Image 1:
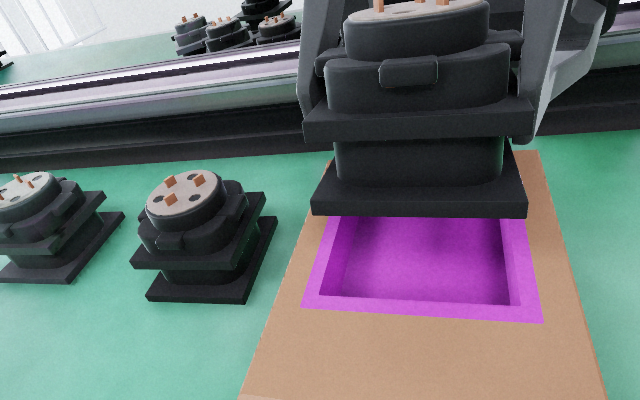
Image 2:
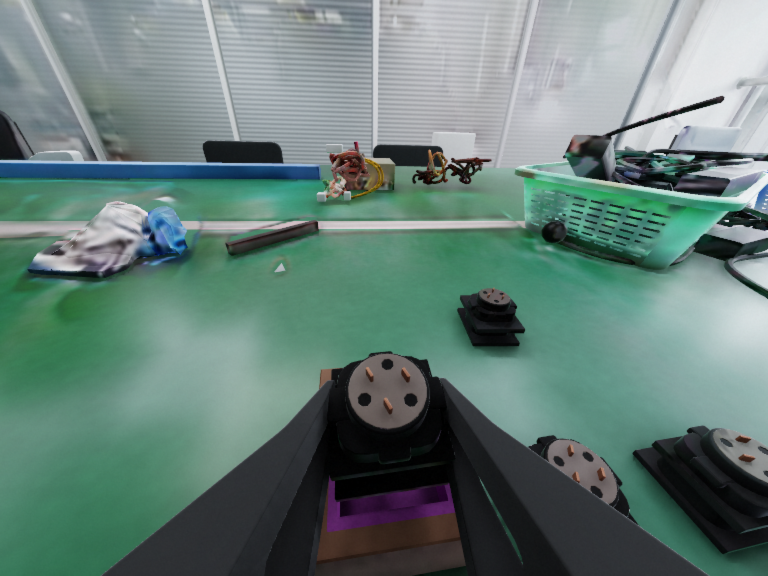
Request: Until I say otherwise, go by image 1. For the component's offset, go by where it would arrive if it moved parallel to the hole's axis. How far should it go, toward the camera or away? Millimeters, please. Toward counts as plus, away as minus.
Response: +1 mm
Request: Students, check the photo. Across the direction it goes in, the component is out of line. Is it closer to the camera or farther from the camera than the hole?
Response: Farther
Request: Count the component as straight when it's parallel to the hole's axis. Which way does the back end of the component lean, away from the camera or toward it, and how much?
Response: Away from the camera, 10.0 degrees.
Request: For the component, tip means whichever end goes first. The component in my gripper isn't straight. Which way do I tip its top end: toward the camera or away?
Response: Toward the camera.
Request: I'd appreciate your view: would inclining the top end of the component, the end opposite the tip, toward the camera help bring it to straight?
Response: Yes
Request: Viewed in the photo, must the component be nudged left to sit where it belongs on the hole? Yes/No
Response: Yes
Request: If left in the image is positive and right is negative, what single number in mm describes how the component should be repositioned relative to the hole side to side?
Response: +1 mm
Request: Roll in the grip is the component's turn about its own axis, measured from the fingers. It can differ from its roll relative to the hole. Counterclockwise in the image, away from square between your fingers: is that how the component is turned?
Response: Yes
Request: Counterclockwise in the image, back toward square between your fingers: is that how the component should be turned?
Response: No
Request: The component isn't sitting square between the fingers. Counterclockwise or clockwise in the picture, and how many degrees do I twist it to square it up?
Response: Clockwise, 6.4°
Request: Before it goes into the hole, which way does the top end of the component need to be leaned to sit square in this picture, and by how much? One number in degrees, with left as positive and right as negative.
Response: 2.9°
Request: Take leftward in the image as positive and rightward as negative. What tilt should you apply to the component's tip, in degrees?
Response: -2.9°
